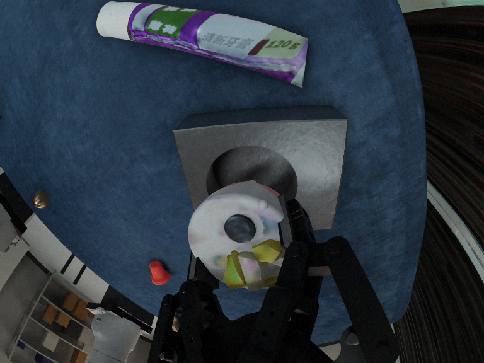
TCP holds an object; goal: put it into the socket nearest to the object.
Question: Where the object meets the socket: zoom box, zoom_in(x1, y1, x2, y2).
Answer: zoom_in(120, 110, 350, 340)
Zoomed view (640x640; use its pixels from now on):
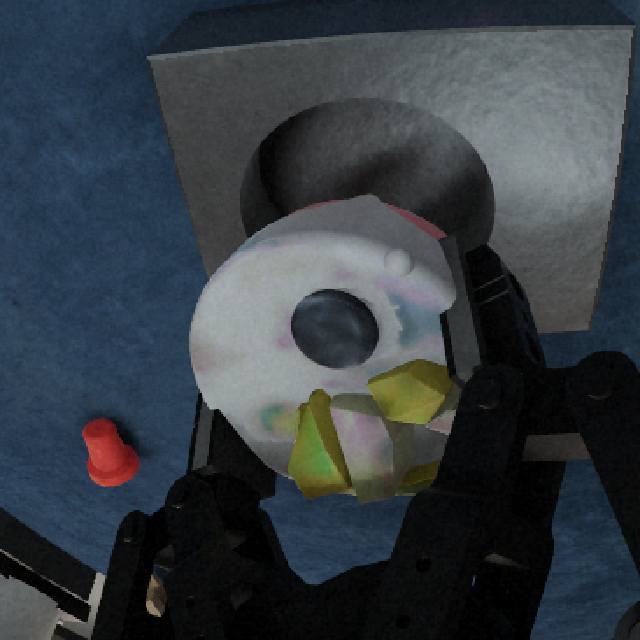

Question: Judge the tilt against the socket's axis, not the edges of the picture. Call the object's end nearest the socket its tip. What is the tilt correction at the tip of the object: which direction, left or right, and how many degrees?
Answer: Left, 10°

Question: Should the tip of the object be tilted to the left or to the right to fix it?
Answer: The tip should be tilted to the left.

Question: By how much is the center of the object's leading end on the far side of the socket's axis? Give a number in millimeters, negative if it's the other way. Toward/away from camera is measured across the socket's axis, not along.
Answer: +15.3

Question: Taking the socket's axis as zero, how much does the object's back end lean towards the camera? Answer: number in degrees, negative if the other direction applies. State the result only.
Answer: +14

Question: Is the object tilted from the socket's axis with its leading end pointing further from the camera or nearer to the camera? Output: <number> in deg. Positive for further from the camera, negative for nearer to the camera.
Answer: +14

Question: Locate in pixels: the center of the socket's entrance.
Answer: (366, 216)

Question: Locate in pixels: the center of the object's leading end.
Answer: (361, 321)

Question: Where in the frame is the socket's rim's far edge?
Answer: (359, 309)

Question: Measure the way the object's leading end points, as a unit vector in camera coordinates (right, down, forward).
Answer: [0.25, -0.30, 0.92]

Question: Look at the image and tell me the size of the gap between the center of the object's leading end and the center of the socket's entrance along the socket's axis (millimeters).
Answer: 25.6 mm

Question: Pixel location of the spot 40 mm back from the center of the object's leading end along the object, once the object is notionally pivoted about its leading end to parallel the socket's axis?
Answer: (350, 450)

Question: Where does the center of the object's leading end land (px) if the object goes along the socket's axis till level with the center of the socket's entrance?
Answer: (366, 259)
